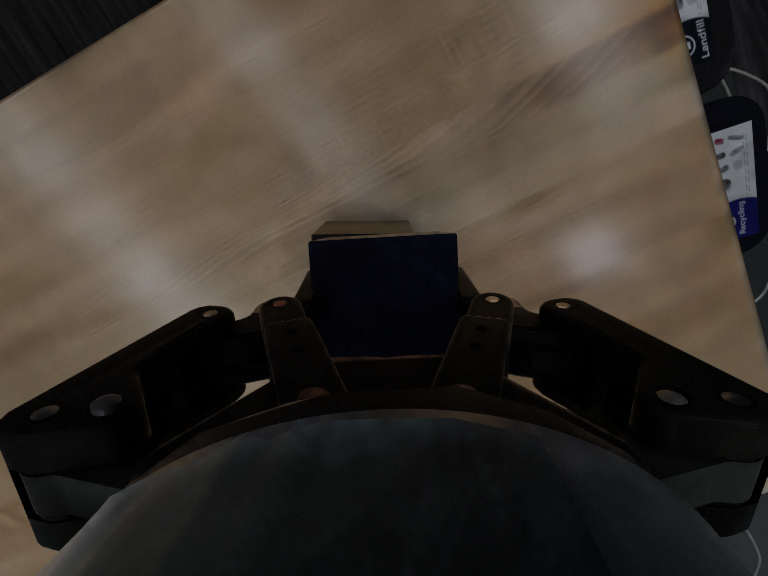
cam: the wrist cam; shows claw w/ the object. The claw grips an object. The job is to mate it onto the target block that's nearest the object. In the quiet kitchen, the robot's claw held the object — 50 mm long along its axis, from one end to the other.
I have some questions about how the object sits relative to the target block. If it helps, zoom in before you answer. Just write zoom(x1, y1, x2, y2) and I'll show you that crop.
zoom(220, 90, 560, 430)
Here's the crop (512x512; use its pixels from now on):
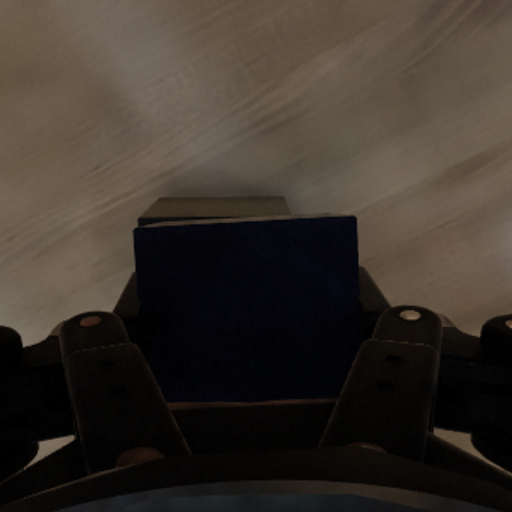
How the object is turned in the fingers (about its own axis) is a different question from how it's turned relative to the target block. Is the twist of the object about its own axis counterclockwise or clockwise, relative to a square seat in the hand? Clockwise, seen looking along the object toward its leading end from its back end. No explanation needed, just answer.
Counterclockwise
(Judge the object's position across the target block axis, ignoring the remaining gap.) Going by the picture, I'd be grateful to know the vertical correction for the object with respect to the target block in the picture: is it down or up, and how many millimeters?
Down, 20.5 mm
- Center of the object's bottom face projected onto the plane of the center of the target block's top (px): [250, 245]
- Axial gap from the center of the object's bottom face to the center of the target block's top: 81.1 mm
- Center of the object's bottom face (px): [249, 299]
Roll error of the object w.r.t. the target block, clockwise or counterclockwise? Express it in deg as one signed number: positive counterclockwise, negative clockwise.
3
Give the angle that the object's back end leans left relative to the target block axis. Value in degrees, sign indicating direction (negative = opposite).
0
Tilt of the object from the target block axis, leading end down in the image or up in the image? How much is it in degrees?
8 deg down
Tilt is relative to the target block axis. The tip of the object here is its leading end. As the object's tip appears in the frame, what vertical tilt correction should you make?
Tip tilted up
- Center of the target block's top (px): [216, 292]
